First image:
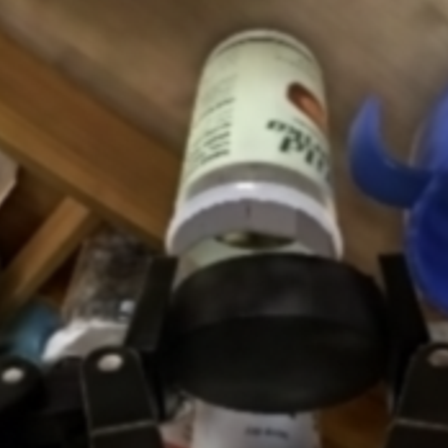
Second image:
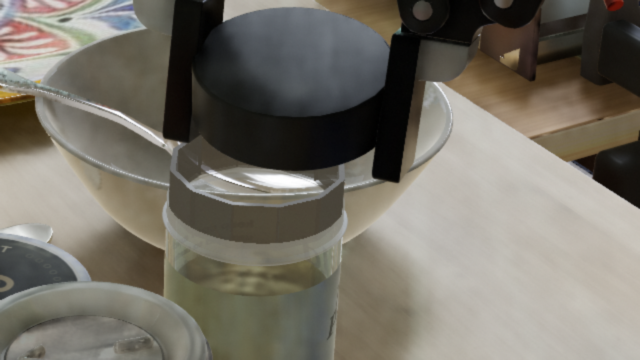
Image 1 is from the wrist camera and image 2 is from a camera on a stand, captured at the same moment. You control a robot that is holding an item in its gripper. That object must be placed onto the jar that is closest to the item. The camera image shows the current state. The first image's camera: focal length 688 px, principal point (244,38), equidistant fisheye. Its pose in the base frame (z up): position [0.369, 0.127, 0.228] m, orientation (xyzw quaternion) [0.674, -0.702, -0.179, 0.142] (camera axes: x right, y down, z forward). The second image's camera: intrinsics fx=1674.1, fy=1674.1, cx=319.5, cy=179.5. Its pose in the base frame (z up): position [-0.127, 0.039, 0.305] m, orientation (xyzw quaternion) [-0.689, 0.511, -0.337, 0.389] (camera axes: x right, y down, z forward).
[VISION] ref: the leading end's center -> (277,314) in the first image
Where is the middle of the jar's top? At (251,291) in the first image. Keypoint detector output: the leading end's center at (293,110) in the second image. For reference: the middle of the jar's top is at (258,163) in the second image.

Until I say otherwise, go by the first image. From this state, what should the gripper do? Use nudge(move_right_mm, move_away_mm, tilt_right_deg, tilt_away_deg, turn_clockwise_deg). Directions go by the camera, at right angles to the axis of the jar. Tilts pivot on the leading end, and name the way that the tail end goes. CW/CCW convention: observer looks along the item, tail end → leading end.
nudge(-6.4, 6.6, -1, -9, 0)
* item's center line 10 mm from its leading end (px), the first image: (277,351)
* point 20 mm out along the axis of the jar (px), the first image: (248,352)
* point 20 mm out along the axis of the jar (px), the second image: (262,92)
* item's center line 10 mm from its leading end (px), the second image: (293,77)
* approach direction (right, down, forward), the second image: [-0.07, 0.88, 0.47]
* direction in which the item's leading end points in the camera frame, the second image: [-0.03, 0.80, 0.60]
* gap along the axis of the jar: 0.013 m
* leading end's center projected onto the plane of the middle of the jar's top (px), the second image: (290,157)
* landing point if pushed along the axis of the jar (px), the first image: (277,274)
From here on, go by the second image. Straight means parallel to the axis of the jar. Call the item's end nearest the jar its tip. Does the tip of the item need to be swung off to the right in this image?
No.
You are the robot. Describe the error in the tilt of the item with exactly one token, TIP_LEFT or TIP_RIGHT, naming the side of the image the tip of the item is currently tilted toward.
TIP_RIGHT
